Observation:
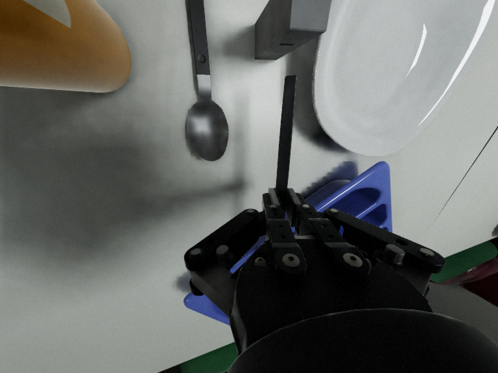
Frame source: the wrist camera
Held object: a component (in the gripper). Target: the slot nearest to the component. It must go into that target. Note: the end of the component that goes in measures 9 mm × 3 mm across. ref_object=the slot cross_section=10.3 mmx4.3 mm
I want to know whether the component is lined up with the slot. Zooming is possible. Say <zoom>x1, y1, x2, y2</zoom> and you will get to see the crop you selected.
<zoom>250, 20, 350, 120</zoom>
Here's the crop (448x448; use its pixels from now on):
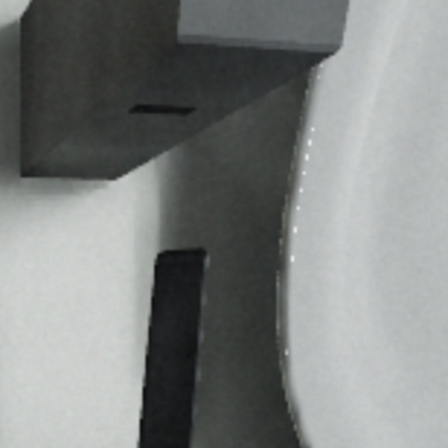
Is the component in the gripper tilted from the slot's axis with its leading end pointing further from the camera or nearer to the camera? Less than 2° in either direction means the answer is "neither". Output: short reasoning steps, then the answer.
If it were straight, the component would be seen about 85° from end-on
It's seen about 81° from end-on
Its tail end leans 85 - 81 = 4° nearer to the camera, so its leading end points further from the camera
=> Further
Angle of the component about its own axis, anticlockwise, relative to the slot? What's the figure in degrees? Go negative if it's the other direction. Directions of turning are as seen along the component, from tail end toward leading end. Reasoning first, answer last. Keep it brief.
Across its leading end, its midline runs from x=156, y=251 to x=209, y=247
Matched to the slot, that would run from x=158, y=248 to x=206, y=250
So it's rolled about 30° anticlockwise
=> 30
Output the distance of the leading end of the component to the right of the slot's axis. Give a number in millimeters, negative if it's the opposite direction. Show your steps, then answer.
Leading end at x=182, y=249, slot at x=163, y=109
Gap along the axis ≈ 18.5 mm
Pushed straight in, it lands at x=196, y=104
Its miss has a component of 32.6 px to the right
Scale that way ≈ 6.64 px/mm
Offset = 32.6 / 6.64 = 4.9 mm
=> 4.9
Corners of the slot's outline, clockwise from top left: x=126, y=112, x=137, y=104, x=200, y=107, x=187, y=115
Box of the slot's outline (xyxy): [126, 104, 200, 115]
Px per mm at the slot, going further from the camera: 1.8
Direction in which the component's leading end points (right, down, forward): [0.00, -0.91, -0.41]
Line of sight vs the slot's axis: 78°
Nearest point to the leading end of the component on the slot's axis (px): x=152, y=251
